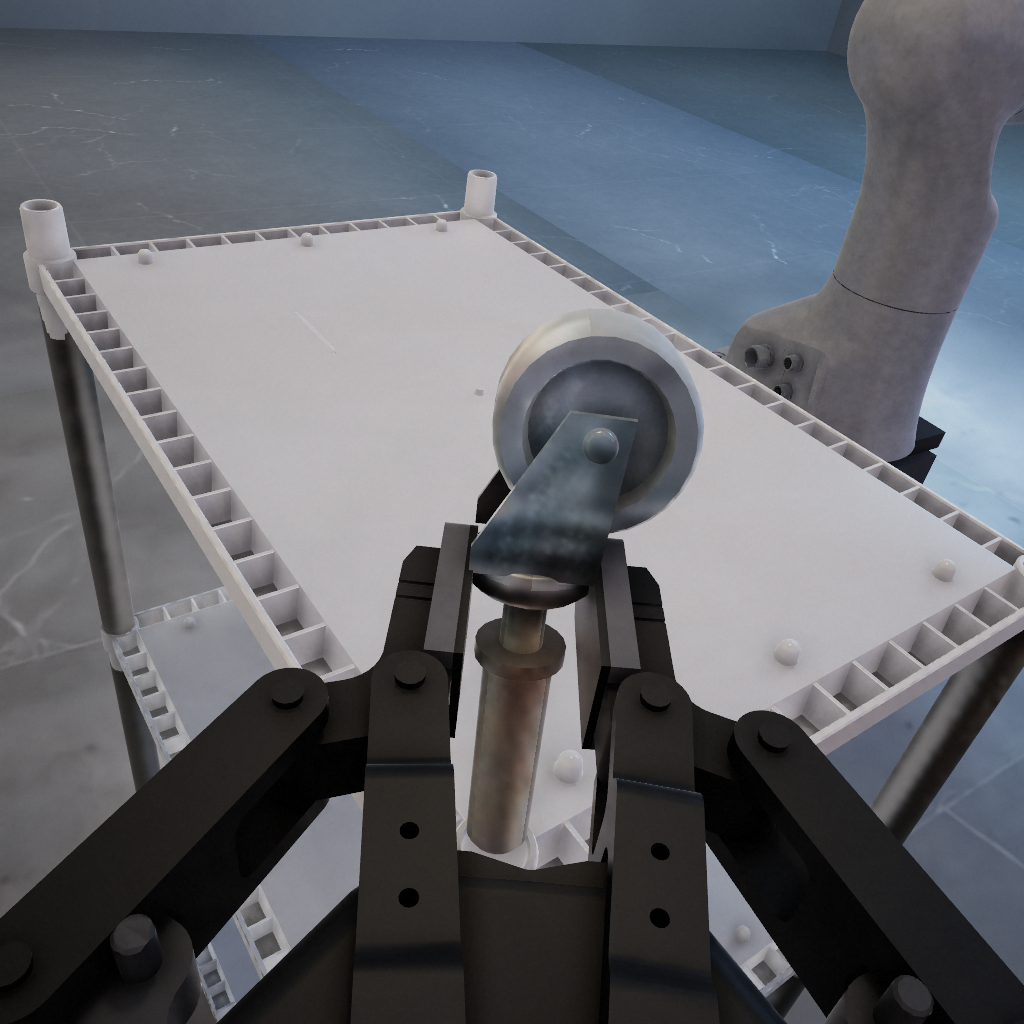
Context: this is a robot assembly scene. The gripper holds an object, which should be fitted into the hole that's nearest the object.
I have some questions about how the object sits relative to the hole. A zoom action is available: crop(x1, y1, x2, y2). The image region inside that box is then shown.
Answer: crop(370, 660, 620, 910)
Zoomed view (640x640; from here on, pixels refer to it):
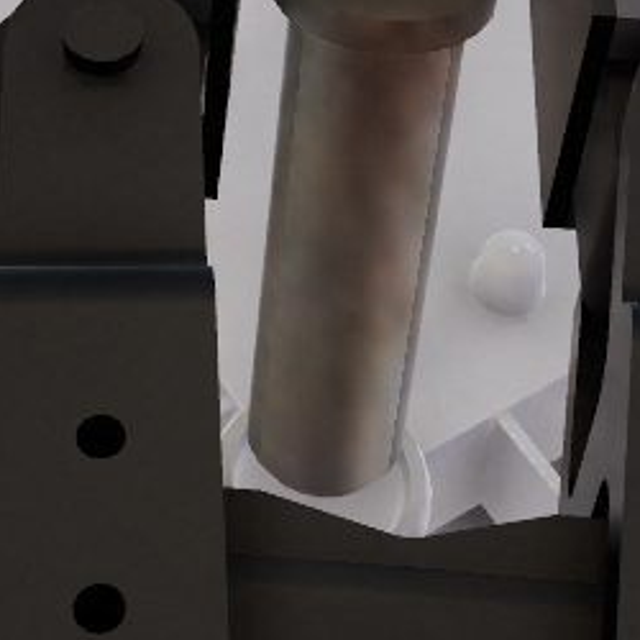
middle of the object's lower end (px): (322, 457)
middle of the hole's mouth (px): (321, 475)
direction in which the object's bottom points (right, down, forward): [-0.14, 0.91, 0.38]
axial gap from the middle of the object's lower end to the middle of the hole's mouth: 0.0022 m
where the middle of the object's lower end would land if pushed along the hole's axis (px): (319, 471)
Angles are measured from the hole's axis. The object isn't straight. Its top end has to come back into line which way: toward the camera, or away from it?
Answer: toward
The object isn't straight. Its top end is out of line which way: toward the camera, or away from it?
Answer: away
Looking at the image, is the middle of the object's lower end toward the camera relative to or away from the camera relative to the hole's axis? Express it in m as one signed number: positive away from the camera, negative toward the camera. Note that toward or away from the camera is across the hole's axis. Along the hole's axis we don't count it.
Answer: +0.0004
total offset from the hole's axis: 0.0004 m
